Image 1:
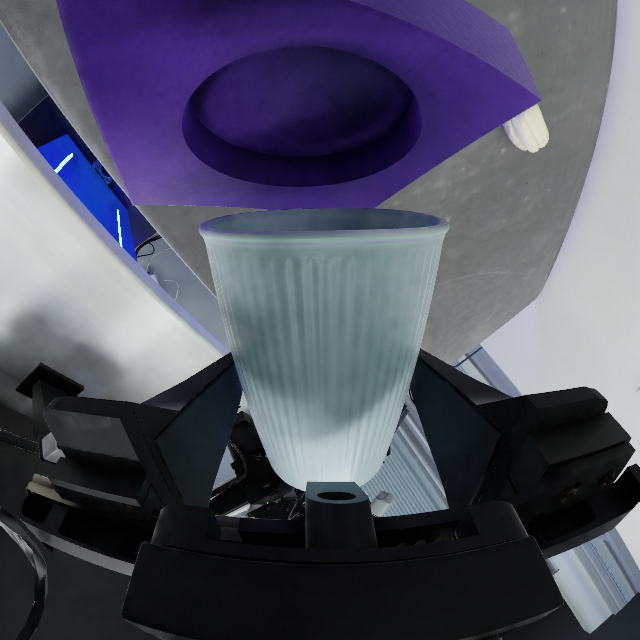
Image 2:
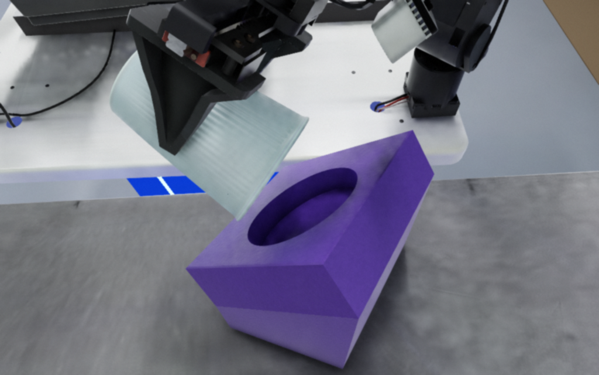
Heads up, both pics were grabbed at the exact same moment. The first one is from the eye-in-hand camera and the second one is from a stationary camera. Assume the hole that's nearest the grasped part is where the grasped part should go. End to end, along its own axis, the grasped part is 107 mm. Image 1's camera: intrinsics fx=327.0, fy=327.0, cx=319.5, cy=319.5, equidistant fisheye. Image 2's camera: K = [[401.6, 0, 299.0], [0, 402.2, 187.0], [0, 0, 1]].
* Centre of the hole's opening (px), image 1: (300, 136)
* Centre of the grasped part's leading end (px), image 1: (322, 213)
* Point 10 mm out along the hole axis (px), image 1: (300, 157)
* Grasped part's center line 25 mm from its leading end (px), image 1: (323, 284)
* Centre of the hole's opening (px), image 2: (300, 203)
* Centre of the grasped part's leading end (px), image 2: (274, 169)
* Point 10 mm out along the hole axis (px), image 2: (293, 192)
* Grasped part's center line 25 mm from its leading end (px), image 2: (243, 148)
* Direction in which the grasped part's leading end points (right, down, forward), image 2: [0.82, 0.57, 0.10]
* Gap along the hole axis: 33.1 mm
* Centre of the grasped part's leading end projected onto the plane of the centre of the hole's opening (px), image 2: (299, 208)
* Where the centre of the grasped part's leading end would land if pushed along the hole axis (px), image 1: (320, 134)
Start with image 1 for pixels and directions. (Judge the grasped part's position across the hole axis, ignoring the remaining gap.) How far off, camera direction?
1.1 mm too close to the camera.
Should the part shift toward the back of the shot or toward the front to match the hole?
Toward the back
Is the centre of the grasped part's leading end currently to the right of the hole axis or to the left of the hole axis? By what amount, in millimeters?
7.3 mm right
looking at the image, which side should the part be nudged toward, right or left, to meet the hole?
left
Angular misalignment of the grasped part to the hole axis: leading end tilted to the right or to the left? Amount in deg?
1° left
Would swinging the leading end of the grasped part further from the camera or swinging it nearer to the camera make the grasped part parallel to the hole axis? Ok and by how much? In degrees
26° further
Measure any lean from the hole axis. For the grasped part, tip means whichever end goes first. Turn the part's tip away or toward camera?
away
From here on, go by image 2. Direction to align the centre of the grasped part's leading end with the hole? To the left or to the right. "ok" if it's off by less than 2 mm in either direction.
Right
